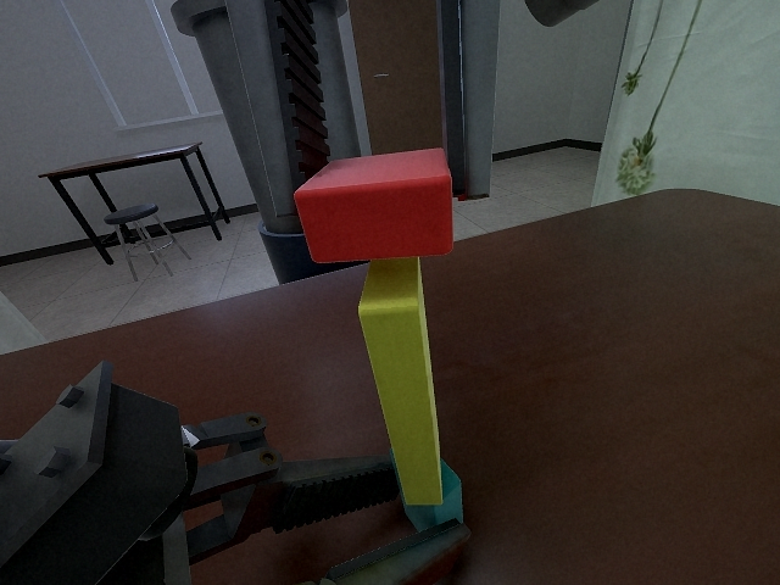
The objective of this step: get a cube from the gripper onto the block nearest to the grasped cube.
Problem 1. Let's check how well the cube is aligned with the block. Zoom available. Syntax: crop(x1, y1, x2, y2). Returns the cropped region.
crop(260, 120, 490, 350)
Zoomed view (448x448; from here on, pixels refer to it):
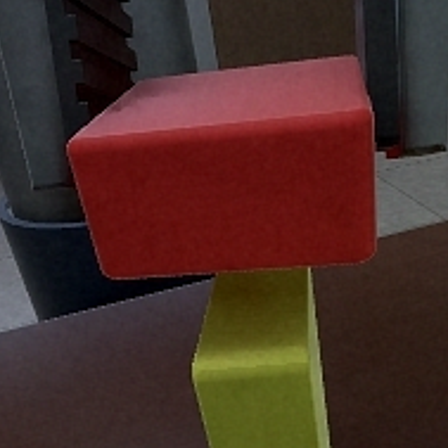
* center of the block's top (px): (256, 298)
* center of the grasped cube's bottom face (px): (248, 219)
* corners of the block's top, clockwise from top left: (217, 255), (309, 246), (310, 358), (187, 367)
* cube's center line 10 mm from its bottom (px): (237, 138)
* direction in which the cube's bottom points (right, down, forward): [0.13, 0.83, 0.54]
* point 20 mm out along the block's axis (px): (232, 141)
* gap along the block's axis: 9 mm
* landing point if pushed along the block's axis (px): (258, 286)
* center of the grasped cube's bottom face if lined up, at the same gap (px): (246, 230)
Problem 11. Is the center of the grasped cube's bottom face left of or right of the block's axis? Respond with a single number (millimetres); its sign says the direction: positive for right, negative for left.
1
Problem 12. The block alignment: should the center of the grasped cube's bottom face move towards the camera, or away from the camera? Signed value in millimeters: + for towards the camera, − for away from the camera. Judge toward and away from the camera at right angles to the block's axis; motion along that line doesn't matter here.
3
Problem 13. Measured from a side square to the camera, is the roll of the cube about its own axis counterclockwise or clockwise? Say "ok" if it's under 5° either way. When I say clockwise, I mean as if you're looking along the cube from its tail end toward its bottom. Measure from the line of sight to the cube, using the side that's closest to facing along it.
clockwise
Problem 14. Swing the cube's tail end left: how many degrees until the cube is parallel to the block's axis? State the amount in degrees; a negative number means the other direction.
1
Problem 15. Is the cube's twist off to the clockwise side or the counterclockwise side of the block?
clockwise
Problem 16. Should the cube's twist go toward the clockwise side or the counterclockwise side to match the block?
counterclockwise
